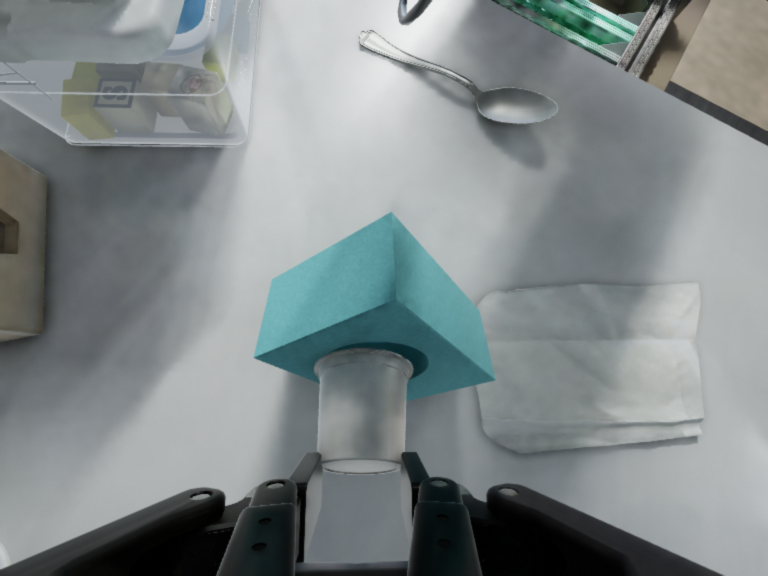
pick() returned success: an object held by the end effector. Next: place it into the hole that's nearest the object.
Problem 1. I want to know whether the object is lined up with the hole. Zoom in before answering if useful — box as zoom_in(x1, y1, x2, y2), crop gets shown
zoom_in(250, 260, 490, 500)
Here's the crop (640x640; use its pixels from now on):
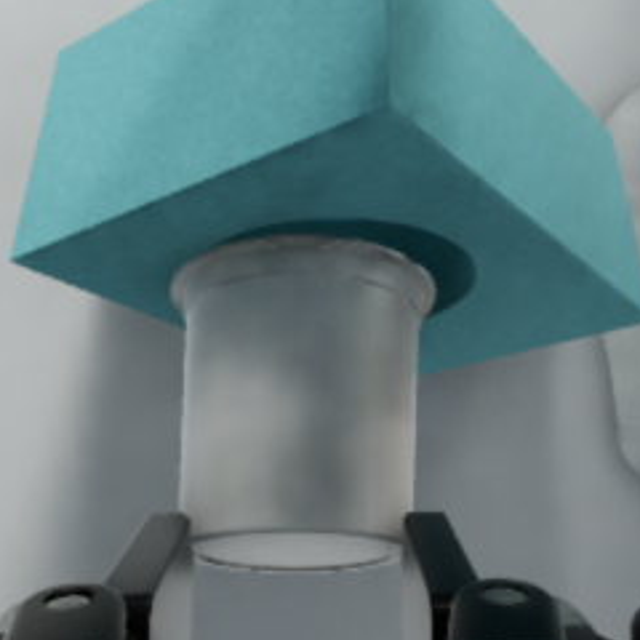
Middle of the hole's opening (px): (334, 283)
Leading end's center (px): (304, 295)
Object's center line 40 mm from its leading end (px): (296, 527)
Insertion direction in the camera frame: [-0.02, -0.80, 0.59]
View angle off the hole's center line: 67°
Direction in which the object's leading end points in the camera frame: [-0.01, -0.78, 0.62]
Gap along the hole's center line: 1.0 mm
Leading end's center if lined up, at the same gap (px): (334, 288)
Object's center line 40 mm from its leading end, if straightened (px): (300, 528)
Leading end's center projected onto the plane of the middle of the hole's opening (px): (304, 290)
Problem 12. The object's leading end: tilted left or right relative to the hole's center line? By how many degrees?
Right, 1°
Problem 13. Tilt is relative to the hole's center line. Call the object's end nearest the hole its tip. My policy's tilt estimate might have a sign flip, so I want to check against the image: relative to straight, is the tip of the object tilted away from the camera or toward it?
The tip is tilted away from the camera.
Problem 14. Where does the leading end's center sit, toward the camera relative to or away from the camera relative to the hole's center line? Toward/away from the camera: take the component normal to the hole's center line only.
Away
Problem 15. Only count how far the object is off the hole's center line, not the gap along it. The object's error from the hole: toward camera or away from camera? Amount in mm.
Away from camera, 3.5 mm.
